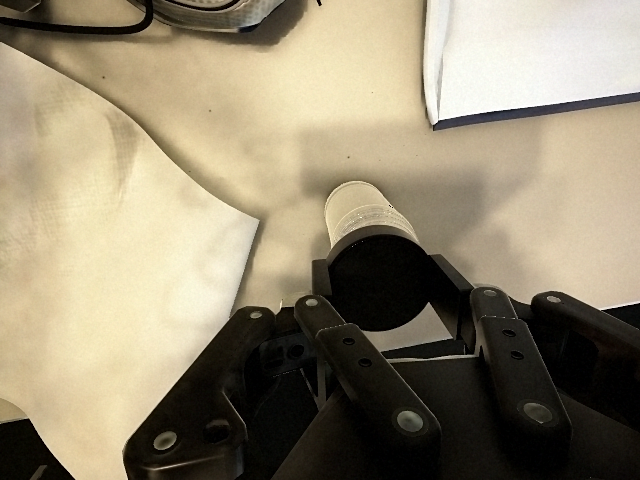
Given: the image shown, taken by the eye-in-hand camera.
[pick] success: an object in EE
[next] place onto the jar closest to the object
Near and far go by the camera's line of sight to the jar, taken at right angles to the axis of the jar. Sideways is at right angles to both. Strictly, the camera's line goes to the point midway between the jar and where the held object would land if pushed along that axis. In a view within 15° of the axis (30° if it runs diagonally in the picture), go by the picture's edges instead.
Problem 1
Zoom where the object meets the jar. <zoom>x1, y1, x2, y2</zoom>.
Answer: <zoom>280, 160, 480, 360</zoom>
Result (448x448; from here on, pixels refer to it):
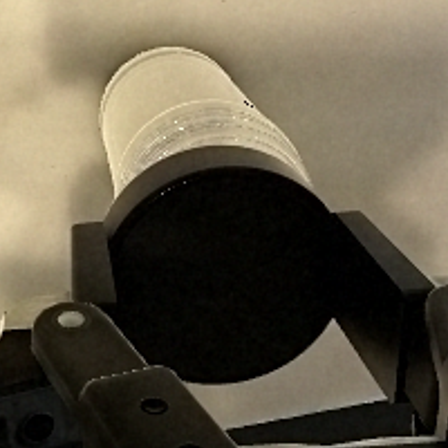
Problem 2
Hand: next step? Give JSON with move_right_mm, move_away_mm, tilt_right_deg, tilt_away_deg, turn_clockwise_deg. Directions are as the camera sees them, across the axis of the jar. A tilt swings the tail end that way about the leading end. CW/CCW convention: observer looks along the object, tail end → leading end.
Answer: {"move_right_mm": 5.1, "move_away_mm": 2.8, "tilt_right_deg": 1, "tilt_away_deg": -3, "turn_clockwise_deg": 0}
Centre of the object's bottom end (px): x=212, y=253
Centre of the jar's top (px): x=225, y=226
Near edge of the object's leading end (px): x=165, y=156
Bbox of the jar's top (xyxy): [132, 138, 317, 308]
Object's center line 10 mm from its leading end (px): x=221, y=276
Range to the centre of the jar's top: 18.9 cm
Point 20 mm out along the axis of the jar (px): x=244, y=264
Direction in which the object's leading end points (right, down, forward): [-0.05, -0.38, 0.92]
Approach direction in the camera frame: [-0.04, -0.34, 0.94]
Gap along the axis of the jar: 0.0150 m
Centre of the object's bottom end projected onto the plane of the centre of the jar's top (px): x=200, y=226
